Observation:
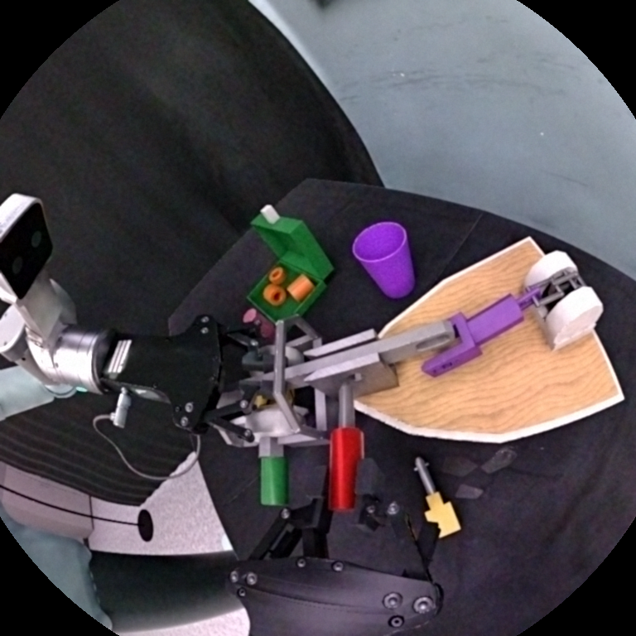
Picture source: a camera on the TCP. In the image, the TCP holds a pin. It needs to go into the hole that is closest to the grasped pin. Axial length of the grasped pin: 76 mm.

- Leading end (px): x=346, y=383
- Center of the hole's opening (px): x=356, y=377
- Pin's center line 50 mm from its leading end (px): x=346, y=461
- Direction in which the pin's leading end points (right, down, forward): [0.05, -0.67, 0.74]
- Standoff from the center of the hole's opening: 4.1 mm
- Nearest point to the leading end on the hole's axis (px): x=356, y=383
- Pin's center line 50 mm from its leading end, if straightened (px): x=353, y=464
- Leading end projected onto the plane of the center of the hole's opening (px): x=345, y=377
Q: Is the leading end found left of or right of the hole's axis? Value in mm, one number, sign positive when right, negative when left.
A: -6.4
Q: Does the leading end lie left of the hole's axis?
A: Yes
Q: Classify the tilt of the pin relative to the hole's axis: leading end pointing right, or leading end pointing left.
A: Right
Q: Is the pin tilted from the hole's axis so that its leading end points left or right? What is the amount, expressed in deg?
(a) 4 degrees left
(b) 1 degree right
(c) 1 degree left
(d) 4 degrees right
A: d
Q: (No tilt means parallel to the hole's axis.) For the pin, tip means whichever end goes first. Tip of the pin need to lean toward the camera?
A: Yes
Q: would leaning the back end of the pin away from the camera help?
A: yes
